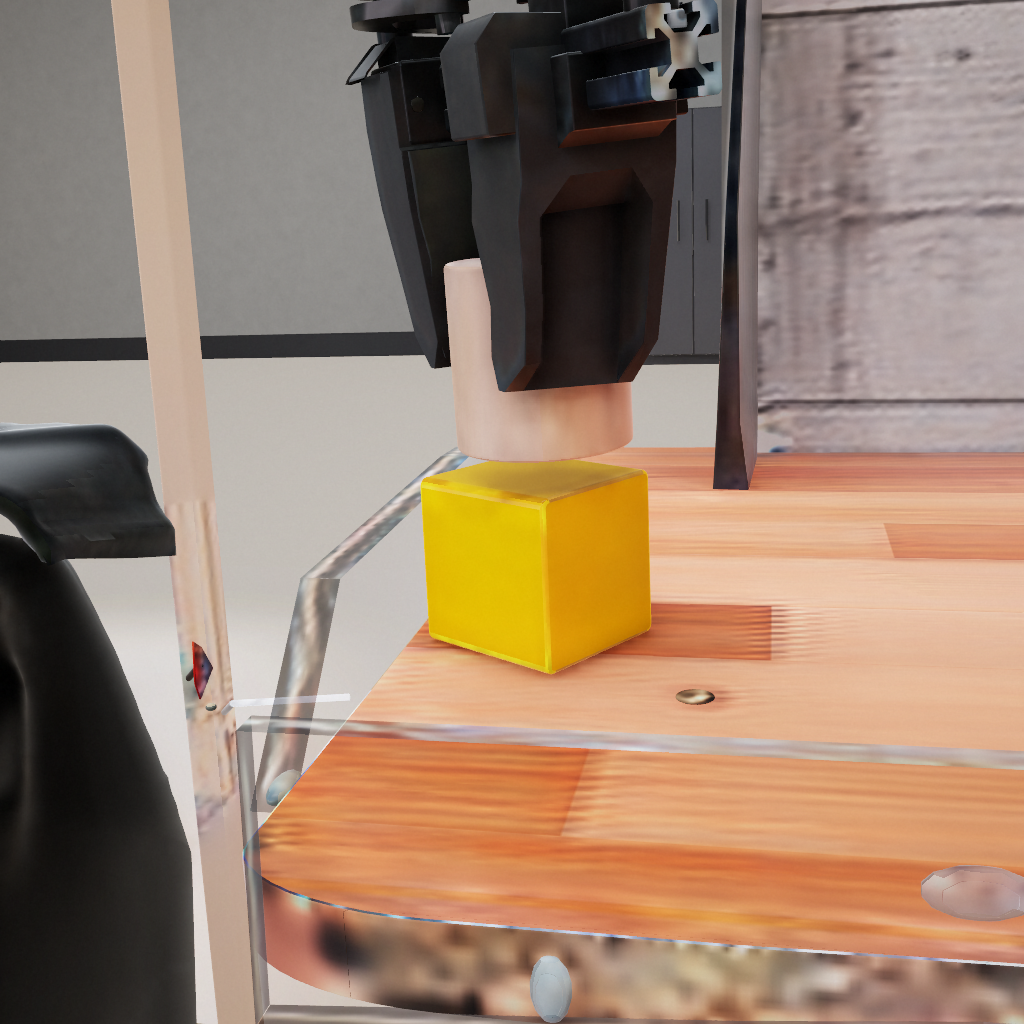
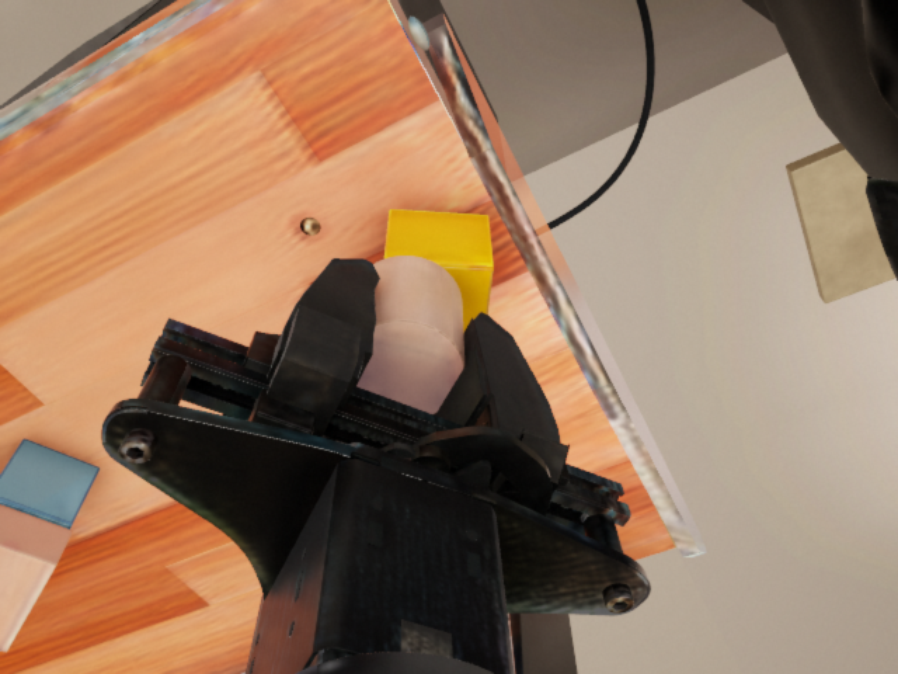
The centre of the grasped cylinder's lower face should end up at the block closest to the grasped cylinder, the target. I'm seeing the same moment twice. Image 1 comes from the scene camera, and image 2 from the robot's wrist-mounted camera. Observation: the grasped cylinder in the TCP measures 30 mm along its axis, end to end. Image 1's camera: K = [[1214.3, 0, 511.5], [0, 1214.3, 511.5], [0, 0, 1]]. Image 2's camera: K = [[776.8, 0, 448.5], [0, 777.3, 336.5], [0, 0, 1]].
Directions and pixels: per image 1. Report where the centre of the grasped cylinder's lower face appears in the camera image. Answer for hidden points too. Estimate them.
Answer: [545, 443]
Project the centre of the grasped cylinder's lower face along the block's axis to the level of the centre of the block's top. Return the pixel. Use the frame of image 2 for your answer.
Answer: [407, 288]
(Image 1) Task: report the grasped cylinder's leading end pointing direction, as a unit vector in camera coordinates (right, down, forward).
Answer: [0.06, 0.96, 0.27]
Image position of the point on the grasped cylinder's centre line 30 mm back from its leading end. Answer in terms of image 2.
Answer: [402, 373]
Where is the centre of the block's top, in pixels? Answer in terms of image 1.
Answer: [533, 473]
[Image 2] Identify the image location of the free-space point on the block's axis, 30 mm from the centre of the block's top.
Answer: [434, 376]
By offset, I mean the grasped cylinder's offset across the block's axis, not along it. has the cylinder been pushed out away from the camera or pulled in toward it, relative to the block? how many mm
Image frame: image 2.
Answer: pulled in toward the camera, 5 mm
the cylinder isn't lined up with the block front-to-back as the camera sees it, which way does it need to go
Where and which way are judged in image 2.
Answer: back, away from the camera
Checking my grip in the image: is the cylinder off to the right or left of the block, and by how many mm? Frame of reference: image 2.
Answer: Left, 8 mm
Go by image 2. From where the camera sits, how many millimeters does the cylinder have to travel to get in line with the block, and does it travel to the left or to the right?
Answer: 8 mm, to the right
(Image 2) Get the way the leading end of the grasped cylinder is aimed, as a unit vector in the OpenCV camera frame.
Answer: [-0.01, -0.57, 0.82]
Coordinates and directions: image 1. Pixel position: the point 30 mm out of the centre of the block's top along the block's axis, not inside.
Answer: [526, 298]
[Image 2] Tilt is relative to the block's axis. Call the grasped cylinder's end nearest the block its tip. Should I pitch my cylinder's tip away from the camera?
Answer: No.
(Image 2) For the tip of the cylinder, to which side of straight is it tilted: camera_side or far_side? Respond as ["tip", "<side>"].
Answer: ["tip", "far_side"]
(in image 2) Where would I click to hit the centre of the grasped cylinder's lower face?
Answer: [406, 303]
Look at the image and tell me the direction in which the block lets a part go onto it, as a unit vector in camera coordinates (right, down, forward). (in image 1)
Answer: [0.04, 0.97, 0.25]
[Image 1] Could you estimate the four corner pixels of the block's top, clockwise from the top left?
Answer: [417, 478], [526, 450], [649, 468], [543, 500]
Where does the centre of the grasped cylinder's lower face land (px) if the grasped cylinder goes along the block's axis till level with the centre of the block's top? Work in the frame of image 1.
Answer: [546, 484]
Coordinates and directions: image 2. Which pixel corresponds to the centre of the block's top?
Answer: [435, 307]
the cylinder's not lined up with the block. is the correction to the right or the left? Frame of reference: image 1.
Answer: to the left
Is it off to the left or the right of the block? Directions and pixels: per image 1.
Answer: right
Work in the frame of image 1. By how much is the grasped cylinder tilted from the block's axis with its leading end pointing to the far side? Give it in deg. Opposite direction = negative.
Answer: 1
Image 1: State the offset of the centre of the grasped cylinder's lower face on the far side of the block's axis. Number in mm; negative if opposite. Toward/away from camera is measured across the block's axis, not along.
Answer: -9
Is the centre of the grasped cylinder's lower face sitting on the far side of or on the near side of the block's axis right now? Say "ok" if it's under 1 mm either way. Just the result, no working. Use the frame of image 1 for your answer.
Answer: Near side
